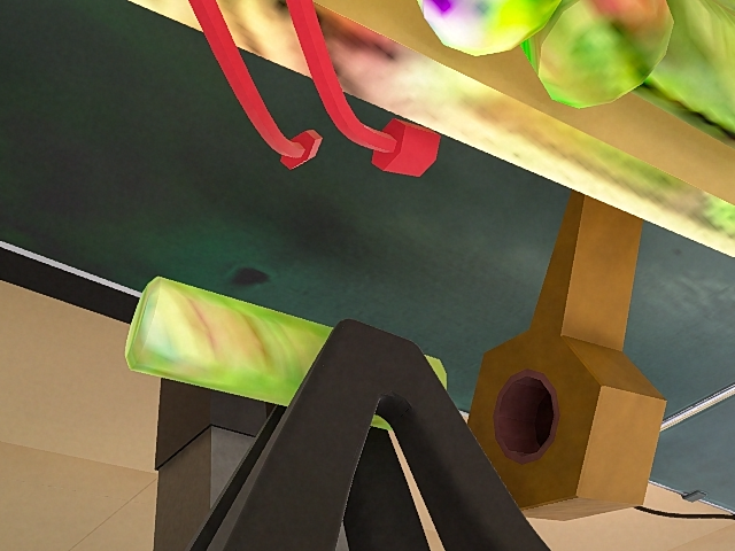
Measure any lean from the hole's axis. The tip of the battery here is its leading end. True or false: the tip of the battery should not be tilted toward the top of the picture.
False
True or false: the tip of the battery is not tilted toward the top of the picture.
True
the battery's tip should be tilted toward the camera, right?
no
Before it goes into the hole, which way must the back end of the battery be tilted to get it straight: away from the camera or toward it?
The back end must be tilted 2° toward the camera.
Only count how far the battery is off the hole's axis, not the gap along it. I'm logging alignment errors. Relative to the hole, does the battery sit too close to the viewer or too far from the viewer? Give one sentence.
It sits too close to the viewer.
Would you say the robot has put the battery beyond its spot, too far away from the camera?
No
